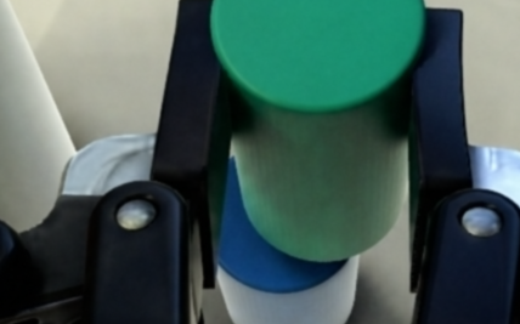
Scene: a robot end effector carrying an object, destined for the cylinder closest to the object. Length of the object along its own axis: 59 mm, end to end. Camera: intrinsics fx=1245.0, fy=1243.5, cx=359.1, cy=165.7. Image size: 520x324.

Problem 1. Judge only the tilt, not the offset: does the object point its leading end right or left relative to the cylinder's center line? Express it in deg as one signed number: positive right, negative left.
0

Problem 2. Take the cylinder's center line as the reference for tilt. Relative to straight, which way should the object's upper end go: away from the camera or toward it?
Its upper end should go toward the camera.

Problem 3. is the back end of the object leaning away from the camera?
yes

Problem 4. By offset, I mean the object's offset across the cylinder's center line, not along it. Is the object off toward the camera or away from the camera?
away from the camera

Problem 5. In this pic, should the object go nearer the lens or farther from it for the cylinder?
Nearer

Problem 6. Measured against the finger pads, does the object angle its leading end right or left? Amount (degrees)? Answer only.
Right, 1°

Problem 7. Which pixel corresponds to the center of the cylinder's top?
(282, 213)

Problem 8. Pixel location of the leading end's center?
(324, 185)

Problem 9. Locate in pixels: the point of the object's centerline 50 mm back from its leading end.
(319, 47)

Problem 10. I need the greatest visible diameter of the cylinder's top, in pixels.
162 px

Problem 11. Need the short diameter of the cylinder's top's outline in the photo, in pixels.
152 px

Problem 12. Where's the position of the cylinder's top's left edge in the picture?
(200, 218)

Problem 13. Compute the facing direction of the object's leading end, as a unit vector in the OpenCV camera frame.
[-0.01, 0.41, 0.91]

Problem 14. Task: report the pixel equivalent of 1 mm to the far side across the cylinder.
5.2

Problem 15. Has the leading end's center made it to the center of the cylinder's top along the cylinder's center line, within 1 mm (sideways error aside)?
No

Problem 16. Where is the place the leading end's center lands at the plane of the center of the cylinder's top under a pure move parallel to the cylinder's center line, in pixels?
(324, 196)
